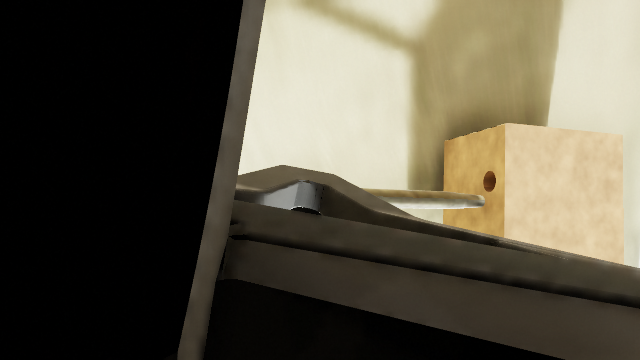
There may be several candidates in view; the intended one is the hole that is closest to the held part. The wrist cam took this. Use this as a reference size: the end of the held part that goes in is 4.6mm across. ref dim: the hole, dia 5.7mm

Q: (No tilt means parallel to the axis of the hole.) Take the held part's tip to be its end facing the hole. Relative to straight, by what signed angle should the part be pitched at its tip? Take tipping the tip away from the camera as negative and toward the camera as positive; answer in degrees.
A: +10°
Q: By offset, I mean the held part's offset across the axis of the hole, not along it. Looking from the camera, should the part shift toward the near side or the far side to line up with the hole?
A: Near side
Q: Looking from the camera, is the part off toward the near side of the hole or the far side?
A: Far side
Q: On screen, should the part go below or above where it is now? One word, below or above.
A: above
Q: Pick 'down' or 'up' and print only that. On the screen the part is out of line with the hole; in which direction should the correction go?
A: up
